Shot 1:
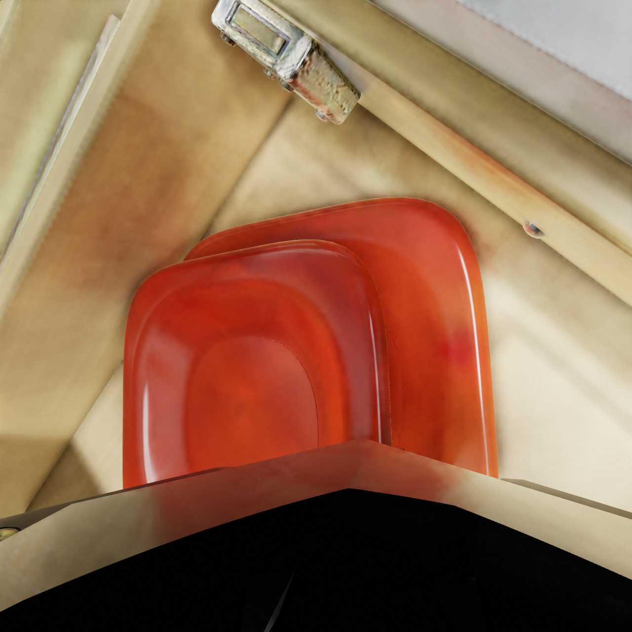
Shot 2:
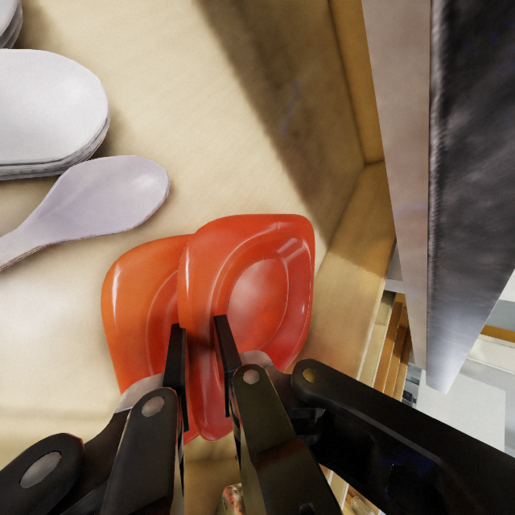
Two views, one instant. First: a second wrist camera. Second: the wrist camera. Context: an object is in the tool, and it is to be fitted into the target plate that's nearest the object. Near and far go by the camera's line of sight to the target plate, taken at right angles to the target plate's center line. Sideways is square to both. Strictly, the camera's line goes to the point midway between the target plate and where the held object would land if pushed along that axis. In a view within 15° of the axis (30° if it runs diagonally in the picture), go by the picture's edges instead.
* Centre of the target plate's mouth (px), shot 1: (301, 388)
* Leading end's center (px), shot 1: (247, 423)
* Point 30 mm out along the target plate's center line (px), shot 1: (262, 399)
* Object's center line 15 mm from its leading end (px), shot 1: (222, 429)
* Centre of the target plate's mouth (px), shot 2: (235, 324)
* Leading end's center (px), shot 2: (262, 303)
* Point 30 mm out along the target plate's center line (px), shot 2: (258, 339)
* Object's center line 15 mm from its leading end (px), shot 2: (276, 309)
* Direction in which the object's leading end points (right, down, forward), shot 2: [-0.76, -0.13, 0.64]
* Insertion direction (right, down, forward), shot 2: [-0.67, -0.09, 0.74]
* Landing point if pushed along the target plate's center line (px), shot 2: (253, 299)
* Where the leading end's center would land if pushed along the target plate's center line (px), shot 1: (262, 418)
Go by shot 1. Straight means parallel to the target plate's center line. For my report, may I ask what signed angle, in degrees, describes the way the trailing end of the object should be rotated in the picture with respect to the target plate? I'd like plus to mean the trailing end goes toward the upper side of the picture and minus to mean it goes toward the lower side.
-5°
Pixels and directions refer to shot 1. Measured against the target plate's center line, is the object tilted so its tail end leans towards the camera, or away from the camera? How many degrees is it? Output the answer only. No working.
Away, 5 degrees
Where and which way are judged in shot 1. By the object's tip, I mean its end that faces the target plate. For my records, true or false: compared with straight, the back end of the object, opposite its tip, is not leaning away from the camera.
False
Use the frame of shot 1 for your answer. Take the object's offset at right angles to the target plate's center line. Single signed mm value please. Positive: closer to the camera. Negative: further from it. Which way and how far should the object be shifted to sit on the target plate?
25.3
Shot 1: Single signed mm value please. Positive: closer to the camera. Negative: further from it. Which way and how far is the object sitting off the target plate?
-25.3
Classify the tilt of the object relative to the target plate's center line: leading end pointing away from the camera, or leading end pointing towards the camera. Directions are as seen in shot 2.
Towards
